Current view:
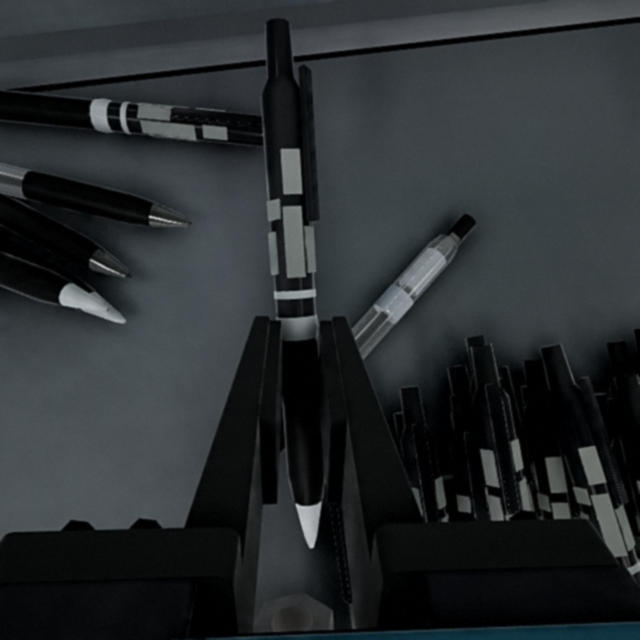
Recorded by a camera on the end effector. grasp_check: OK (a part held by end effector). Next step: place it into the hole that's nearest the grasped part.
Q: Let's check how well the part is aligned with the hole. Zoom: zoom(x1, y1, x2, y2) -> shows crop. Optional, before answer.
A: zoom(160, 310, 490, 640)
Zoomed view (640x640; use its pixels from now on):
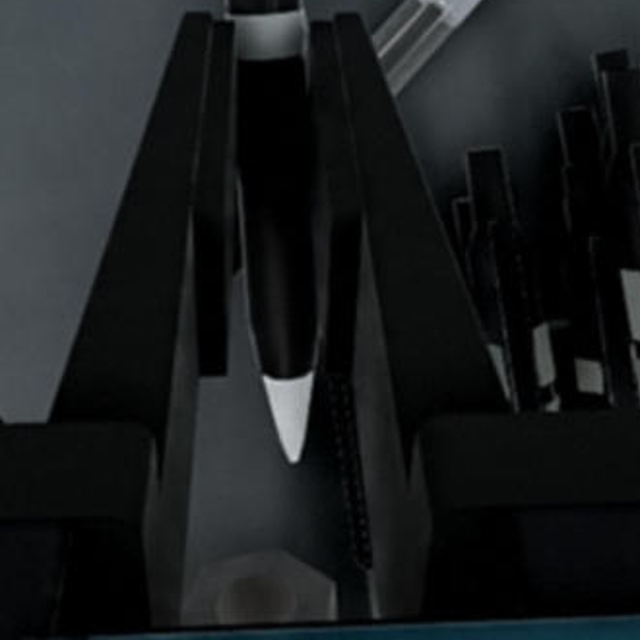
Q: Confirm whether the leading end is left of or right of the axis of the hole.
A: right
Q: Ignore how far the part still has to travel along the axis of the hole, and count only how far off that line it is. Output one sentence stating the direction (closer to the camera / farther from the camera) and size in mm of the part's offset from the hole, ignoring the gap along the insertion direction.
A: The part is 7.0 mm farther from the camera.
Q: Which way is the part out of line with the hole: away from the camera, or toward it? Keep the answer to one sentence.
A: It is out of line away from the camera.
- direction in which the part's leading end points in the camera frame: [0.06, 0.99, 0.12]
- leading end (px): (293, 459)
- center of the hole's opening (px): (256, 604)
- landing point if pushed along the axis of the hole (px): (299, 564)
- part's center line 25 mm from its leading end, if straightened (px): (284, 300)
